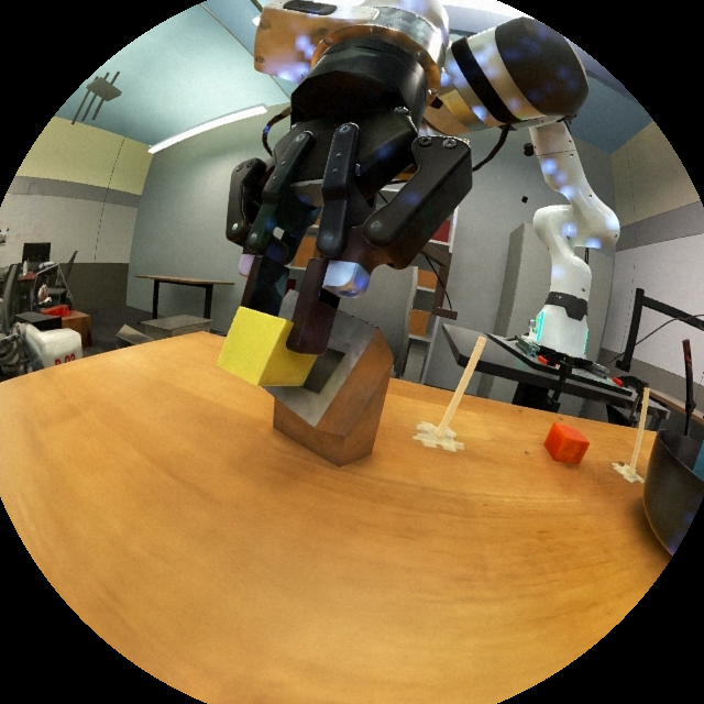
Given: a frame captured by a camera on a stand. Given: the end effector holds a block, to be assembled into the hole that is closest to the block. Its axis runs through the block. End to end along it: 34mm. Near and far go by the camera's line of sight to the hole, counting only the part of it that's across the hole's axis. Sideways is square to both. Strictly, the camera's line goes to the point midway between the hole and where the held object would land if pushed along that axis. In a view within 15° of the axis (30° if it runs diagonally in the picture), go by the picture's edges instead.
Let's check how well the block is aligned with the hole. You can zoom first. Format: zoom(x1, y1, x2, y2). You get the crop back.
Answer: zoom(230, 280, 390, 440)
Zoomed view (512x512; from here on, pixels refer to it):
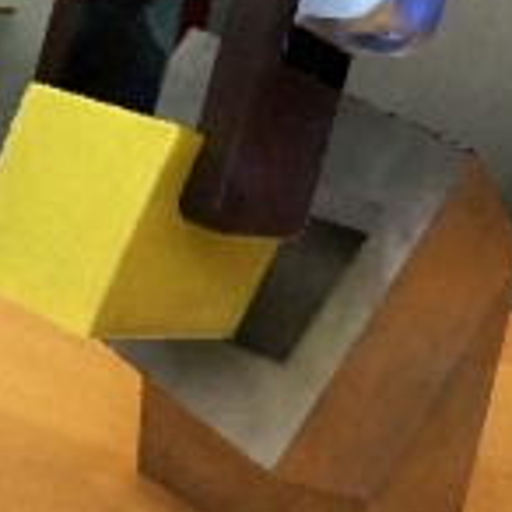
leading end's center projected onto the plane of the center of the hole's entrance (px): (224,251)
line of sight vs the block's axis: 35°
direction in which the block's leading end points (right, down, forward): [0.37, 0.11, 0.92]
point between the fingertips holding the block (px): (151,204)
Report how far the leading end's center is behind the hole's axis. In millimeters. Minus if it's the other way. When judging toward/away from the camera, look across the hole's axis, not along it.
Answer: 6.4
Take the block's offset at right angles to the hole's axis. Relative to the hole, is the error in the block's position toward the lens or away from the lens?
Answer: Away from the lens
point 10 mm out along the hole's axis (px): (230,236)
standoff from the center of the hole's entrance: 7.4 mm
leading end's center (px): (202,235)
